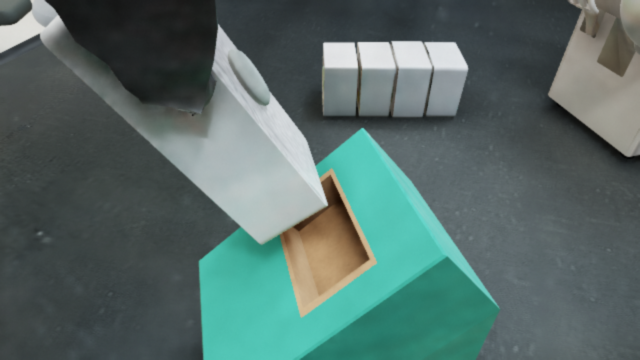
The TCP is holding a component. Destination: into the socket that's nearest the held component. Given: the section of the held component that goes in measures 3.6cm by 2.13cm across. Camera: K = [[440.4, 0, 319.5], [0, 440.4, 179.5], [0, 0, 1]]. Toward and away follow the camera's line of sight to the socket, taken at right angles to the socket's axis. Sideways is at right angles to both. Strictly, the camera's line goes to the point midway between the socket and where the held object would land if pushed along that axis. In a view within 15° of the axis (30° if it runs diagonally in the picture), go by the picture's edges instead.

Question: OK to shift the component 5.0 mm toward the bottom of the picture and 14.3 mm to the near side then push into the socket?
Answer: Not yet. Swing the component's rear end 8 degrees toward the bottom of the picture, pivoting on its leading end. Roll it 2 degrees counterclockwise, as seen from its rear end. Then make that move, and guide it straight in.
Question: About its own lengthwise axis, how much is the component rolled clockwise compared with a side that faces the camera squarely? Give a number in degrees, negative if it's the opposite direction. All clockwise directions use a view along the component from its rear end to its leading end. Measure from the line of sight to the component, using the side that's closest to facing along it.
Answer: 17
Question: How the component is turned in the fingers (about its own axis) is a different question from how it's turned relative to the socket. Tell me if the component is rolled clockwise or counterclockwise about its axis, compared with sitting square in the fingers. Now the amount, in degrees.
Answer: Clockwise, 1 degree
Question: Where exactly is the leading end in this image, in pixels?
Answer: [287, 189]
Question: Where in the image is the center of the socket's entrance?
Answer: [318, 235]
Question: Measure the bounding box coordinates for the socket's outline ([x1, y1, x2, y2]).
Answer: [278, 174, 369, 308]
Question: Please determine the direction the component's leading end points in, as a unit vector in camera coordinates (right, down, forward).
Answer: [0.50, 0.63, 0.59]
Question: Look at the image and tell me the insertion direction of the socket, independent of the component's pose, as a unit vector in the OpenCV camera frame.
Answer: [0.60, 0.54, 0.59]
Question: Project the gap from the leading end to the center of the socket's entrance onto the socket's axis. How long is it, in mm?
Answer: 8.6 mm
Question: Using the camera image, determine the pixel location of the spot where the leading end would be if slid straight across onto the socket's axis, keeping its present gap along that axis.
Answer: [299, 220]
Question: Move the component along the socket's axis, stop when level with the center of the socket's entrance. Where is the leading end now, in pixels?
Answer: [304, 203]
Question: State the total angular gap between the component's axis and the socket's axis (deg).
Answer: 8 degrees
